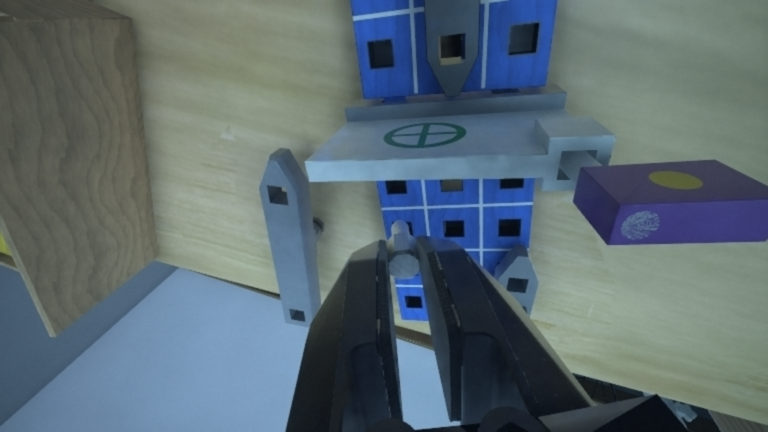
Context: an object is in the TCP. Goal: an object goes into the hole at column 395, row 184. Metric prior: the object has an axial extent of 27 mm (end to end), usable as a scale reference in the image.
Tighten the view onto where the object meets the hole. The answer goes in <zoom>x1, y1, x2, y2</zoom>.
<zoom>320, 160, 480, 320</zoom>
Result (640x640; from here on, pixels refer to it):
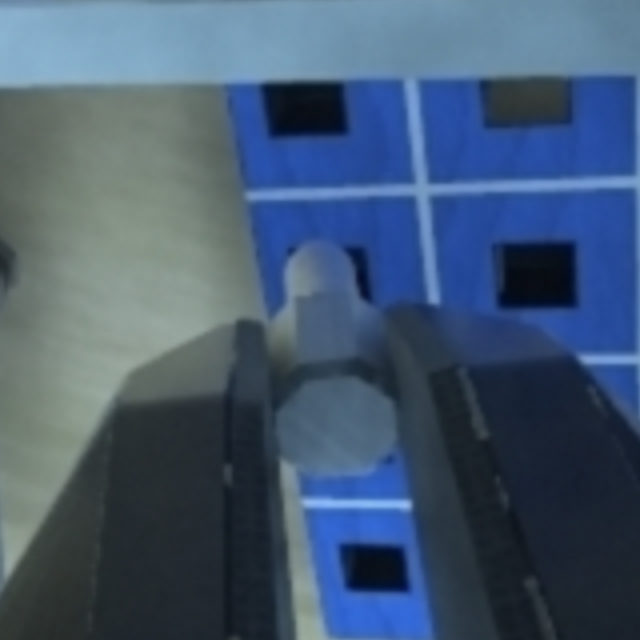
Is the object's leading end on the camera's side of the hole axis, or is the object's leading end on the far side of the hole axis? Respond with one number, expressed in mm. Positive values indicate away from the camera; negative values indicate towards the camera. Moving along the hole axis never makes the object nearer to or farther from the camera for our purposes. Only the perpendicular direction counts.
8
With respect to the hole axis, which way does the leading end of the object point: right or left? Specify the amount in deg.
10° left
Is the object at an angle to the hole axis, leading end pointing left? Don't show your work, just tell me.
Yes
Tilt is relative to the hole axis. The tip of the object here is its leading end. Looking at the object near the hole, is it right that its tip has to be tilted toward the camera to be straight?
Yes
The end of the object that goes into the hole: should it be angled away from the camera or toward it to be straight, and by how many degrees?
Toward the camera, 8°
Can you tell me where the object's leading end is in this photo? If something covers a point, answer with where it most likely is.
[318, 257]
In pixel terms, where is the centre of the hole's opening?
[303, 99]
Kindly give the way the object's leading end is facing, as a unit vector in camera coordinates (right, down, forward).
[-0.01, -0.46, 0.89]
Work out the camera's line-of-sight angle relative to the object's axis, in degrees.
29
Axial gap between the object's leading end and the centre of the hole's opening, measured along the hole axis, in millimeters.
15 mm
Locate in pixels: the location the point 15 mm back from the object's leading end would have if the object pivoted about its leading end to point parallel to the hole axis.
[289, 352]
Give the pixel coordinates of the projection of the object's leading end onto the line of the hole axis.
[276, 168]
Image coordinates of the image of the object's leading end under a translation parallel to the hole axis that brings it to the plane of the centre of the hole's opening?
[340, 182]
